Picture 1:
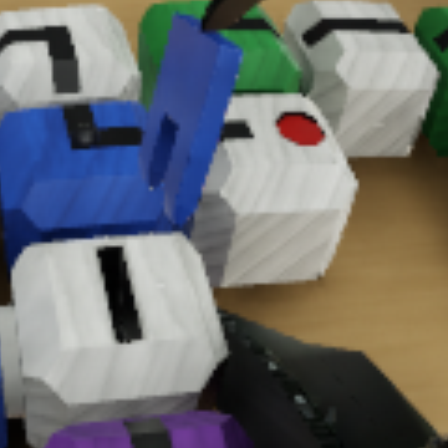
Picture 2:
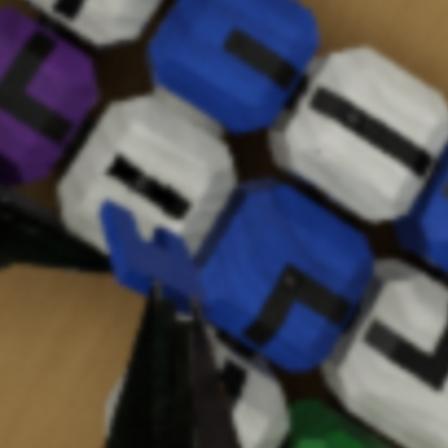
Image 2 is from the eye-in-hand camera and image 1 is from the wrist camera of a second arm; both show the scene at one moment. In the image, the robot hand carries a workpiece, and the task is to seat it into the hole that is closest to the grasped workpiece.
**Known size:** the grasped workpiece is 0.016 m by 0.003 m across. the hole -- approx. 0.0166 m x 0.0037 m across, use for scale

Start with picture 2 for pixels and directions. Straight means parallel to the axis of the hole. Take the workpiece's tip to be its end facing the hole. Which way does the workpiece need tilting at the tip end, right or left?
Right

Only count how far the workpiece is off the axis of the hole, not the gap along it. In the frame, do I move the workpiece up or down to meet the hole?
up

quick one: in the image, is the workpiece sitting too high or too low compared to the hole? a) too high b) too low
b

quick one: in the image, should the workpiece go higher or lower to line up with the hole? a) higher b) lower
a

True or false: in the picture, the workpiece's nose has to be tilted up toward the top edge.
False

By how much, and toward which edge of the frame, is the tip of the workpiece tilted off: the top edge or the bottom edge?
23° toward the top edge

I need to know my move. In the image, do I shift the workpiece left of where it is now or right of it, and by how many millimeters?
Right of it, 2.4 mm

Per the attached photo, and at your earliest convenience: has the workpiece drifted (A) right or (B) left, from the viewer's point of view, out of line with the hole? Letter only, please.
B

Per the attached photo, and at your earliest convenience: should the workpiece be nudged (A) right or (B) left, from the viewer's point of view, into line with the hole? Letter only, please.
A
